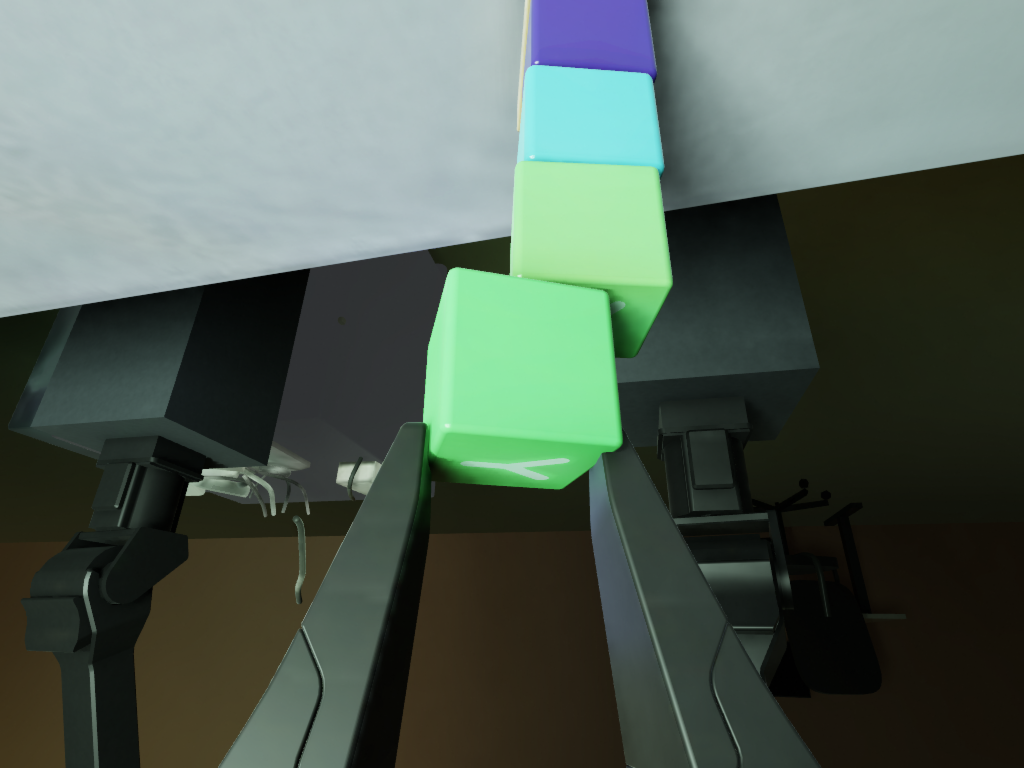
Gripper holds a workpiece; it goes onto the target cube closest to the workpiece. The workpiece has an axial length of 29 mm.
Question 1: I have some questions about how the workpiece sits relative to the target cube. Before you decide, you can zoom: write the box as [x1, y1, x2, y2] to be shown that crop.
[210, 50, 730, 570]
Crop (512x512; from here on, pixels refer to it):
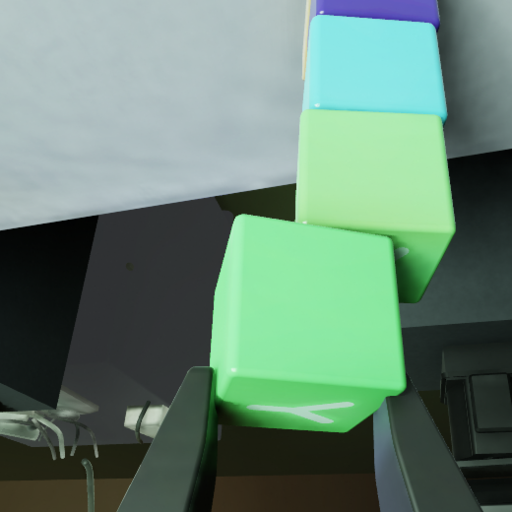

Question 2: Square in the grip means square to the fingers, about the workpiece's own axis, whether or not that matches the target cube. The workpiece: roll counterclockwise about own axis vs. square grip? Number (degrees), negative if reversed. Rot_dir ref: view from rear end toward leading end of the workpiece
-13

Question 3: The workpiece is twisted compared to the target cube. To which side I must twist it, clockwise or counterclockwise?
Counterclockwise

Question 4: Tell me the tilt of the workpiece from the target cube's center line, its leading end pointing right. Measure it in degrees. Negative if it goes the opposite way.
-1

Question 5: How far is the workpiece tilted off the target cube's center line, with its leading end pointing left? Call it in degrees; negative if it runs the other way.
1

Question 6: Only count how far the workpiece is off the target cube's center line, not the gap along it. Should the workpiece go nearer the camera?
No

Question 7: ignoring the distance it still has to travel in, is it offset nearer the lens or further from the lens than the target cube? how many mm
nearer the lens, 4.2 mm

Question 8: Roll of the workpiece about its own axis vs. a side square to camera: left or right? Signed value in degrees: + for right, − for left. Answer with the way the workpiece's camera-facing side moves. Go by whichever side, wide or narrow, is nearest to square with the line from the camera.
15
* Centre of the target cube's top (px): [366, 270]
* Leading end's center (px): [297, 266]
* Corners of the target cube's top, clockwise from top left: [297, 224], [459, 230], [420, 305], [292, 301]
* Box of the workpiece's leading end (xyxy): [214, 209, 395, 307]
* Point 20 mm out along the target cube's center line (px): [370, 360]
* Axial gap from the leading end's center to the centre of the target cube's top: 1.4 mm
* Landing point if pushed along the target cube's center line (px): [297, 259]
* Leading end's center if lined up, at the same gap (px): [366, 276]
